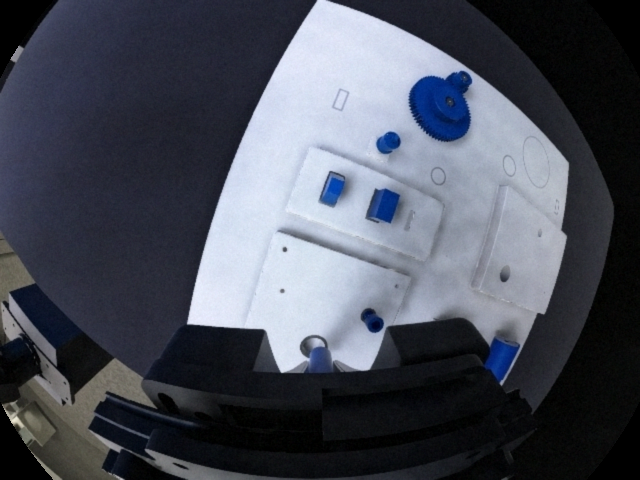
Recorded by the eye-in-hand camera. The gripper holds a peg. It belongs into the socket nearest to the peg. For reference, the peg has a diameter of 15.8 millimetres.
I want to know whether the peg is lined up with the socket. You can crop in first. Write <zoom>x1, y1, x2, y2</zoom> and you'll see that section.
<zoom>260, 300, 360, 400</zoom>
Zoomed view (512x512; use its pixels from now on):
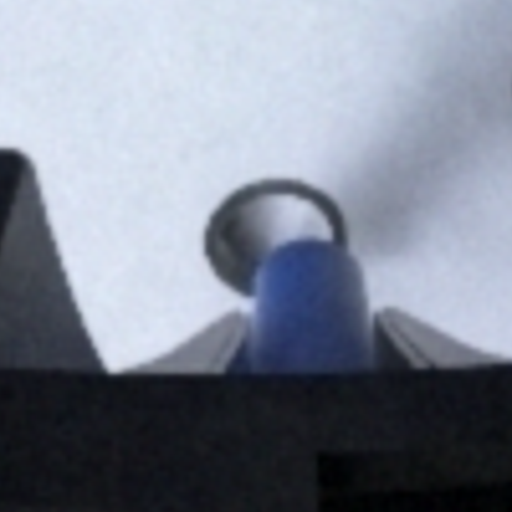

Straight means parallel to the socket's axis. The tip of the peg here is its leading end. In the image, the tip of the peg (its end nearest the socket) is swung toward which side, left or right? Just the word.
right

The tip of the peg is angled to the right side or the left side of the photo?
It is angled to the right side.

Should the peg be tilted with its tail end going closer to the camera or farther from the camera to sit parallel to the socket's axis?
Farther

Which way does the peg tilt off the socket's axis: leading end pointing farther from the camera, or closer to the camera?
Farther
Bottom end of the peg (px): (309,286)
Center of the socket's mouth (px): (276,242)
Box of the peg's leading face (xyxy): [254, 236, 364, 335]
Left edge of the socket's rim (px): (220,252)
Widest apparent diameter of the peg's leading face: 110 px
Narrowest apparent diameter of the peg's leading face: 98 px
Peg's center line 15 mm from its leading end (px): (311,327)
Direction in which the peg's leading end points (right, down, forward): [-0.02, 0.09, 1.00]
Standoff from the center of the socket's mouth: 13 mm
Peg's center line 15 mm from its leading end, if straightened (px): (323,344)
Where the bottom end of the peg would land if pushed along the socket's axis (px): (299,241)
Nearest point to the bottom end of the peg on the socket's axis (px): (284,287)
